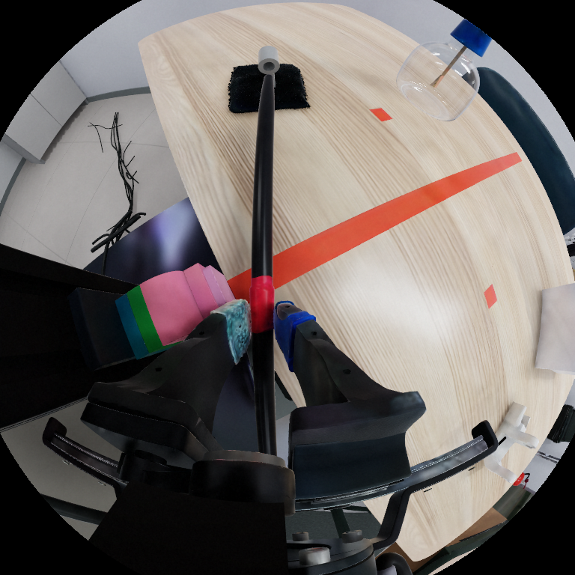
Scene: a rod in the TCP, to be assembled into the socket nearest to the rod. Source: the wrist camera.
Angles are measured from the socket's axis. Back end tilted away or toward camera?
away
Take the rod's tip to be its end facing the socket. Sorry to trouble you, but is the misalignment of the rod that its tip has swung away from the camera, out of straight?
No
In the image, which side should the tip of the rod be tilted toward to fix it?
Left
